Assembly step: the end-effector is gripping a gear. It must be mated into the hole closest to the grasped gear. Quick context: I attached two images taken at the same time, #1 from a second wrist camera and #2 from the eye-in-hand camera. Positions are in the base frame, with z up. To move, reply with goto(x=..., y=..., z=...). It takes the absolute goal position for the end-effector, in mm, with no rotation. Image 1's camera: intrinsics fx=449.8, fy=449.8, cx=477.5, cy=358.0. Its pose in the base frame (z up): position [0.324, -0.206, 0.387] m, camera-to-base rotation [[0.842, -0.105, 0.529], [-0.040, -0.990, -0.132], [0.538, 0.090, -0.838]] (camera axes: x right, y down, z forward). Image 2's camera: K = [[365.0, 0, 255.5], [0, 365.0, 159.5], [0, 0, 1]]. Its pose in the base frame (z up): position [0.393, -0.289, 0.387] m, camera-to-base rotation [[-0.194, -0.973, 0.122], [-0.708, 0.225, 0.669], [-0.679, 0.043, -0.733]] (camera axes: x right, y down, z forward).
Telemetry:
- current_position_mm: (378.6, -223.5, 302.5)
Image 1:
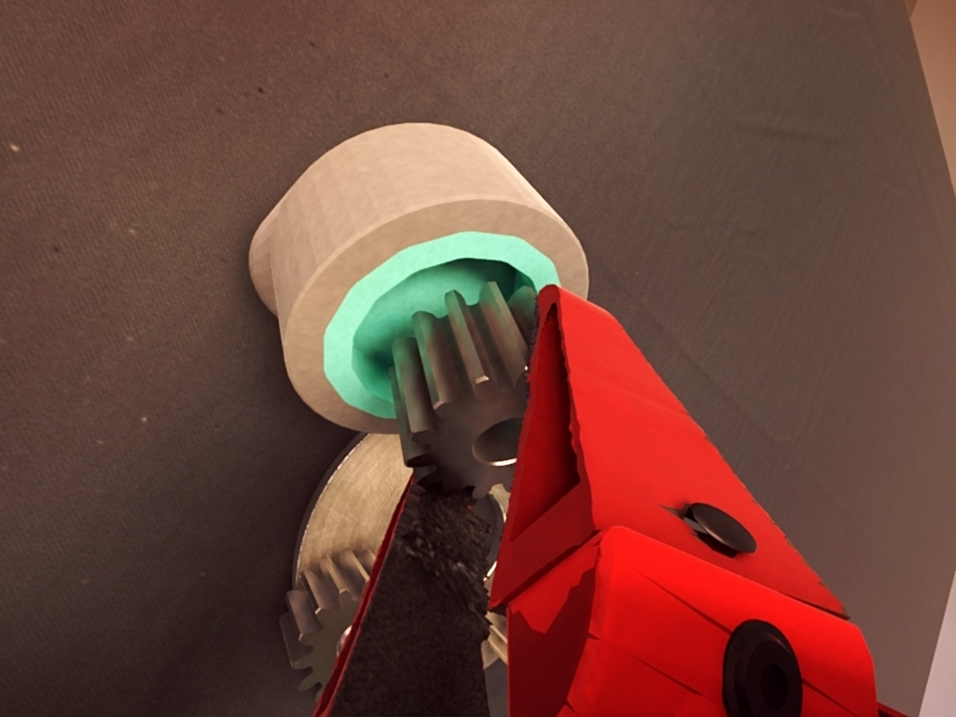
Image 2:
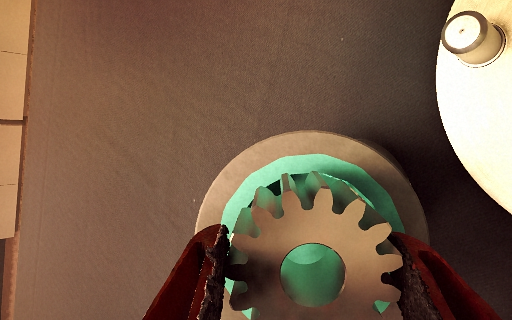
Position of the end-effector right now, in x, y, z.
(378.6, -223.5, 302.5)
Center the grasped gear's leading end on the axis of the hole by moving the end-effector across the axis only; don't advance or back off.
goto(x=374.4, y=-224.4, z=301.3)
